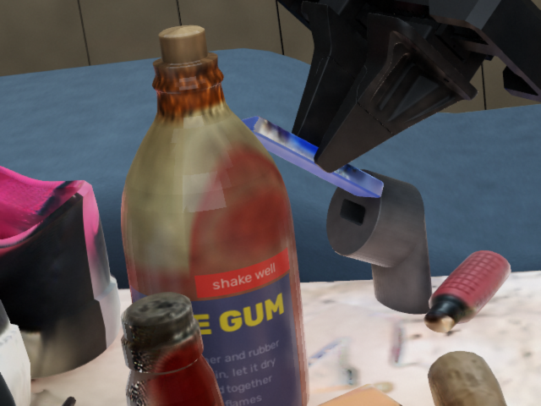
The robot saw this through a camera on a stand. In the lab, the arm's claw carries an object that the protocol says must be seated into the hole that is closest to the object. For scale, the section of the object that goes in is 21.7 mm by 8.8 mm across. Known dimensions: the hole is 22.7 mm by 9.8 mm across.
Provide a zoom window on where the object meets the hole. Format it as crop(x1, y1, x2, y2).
crop(220, 40, 430, 250)
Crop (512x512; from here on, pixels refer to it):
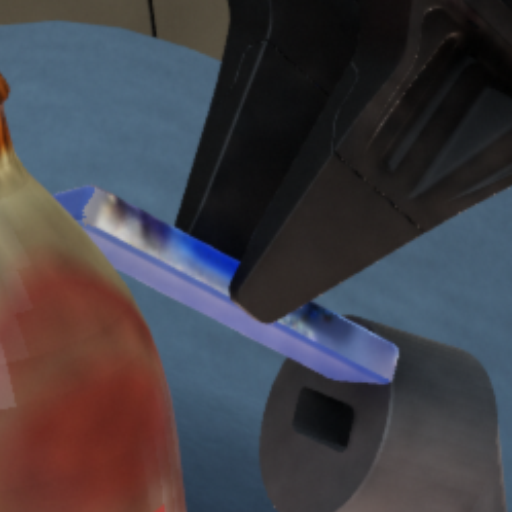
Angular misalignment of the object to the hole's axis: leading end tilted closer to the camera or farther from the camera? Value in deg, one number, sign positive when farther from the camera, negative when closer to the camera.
1
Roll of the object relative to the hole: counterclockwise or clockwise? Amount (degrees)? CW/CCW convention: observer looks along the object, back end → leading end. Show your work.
Across its leading end, its midline runs from x=362, y=384 to x=375, y=345
Matched to the hole, that would run from x=359, y=383 to x=378, y=346
So it's rolled about 11° counterclockwise
=> counterclockwise, 11°
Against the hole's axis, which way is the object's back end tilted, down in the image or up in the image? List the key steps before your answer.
Leading end at x=368, y=365
50 mm back along its center line: x=184, y=269
If it were straight, that would be at x=169, y=304
The difference has a component of 38.2 px up in the image
At about 5.1 px/mm, that's 38.2 / 5.1 = 7.5 mm
Its back end leans asin(7.5 / 50) = 9° that way, so its leading end points down in the image
=> up
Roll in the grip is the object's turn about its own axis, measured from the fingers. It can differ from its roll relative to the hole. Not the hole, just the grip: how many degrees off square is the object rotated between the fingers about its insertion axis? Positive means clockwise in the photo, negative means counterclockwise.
-11°
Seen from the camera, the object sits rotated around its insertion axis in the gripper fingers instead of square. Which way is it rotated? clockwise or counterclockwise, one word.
counterclockwise
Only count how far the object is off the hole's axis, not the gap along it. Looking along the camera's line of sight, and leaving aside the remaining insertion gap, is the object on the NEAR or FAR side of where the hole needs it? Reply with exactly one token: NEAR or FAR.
NEAR
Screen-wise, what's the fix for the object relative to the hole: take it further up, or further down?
Take it further down on the screen.
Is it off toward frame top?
Yes
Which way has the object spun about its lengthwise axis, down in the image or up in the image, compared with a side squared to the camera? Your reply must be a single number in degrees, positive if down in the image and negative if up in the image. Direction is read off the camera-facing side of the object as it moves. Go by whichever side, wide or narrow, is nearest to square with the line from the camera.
-14
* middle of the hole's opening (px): x=323, y=419
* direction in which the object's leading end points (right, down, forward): [0.76, 0.37, 0.53]
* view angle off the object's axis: 54°
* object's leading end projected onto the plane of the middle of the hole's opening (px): x=376, y=367
